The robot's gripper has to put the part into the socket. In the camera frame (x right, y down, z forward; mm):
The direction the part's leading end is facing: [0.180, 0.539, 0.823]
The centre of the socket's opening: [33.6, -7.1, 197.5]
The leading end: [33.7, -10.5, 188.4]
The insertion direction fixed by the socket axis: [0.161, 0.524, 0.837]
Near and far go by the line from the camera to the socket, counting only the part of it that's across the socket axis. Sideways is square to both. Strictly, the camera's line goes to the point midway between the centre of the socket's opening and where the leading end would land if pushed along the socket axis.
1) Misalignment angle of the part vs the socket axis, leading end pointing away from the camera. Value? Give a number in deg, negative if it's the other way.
-1
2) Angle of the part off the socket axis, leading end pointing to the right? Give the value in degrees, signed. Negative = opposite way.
1
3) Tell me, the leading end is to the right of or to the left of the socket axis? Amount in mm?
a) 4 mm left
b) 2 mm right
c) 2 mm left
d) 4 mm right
b
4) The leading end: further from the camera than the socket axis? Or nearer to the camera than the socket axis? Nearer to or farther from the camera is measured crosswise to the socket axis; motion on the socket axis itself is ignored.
Nearer
